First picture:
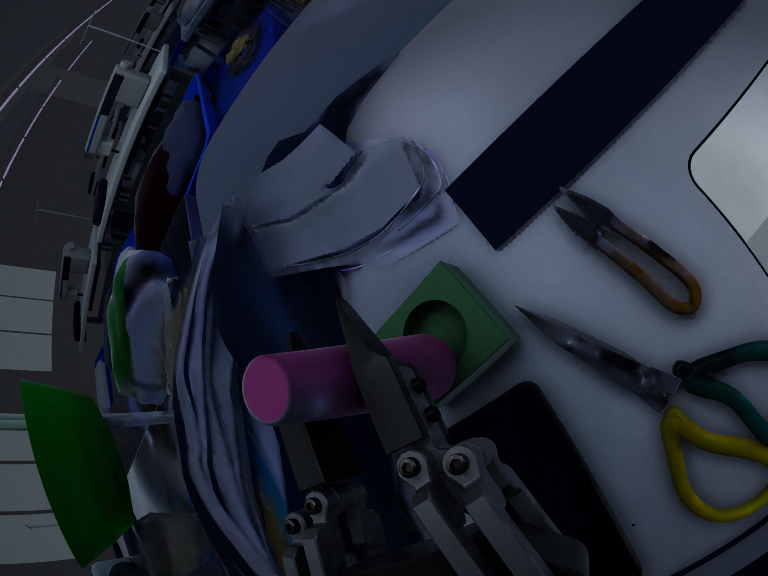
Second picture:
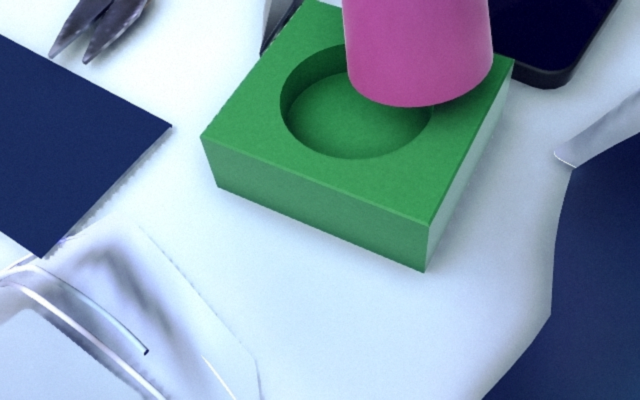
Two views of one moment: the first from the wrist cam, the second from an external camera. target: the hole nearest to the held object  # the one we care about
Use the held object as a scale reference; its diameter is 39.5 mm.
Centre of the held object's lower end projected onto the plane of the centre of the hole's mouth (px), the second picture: (417, 82)
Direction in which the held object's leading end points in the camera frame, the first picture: [0.42, 0.15, 0.89]
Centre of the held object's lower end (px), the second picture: (419, 61)

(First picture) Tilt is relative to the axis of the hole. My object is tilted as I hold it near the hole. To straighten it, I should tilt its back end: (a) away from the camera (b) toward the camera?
a

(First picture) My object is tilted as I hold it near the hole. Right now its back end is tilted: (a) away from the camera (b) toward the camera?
b
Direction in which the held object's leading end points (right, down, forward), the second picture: [0.19, 0.68, 0.71]

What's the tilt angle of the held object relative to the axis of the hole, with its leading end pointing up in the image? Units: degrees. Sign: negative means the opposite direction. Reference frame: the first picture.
-1
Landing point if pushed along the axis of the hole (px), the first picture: (430, 366)

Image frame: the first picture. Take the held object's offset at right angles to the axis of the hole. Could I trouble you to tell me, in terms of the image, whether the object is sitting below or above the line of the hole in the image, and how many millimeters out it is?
Below, 17.6 mm

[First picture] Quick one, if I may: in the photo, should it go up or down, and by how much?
Up, 17.6 mm
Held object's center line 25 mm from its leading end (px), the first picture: (407, 370)
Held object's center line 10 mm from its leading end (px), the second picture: (415, 29)

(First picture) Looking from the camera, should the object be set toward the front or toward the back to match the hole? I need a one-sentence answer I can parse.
It should be set toward the front.

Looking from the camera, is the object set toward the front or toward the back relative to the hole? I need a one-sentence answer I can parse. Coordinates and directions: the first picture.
It is set toward the back.
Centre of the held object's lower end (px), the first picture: (423, 367)
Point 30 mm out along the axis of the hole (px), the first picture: (405, 337)
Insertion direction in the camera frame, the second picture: [0.08, 0.55, 0.83]
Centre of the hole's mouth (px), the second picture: (356, 97)
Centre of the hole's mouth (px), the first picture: (433, 336)
